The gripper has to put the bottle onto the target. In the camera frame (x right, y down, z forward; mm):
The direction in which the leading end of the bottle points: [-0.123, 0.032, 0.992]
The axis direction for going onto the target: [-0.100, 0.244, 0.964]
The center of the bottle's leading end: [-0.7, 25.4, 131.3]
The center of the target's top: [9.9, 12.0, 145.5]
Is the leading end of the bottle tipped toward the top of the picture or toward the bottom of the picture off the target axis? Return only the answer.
Up
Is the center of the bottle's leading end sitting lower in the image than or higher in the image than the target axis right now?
Lower
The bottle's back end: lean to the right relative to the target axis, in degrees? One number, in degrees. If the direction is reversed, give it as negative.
1
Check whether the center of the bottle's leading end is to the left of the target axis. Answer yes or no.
Yes
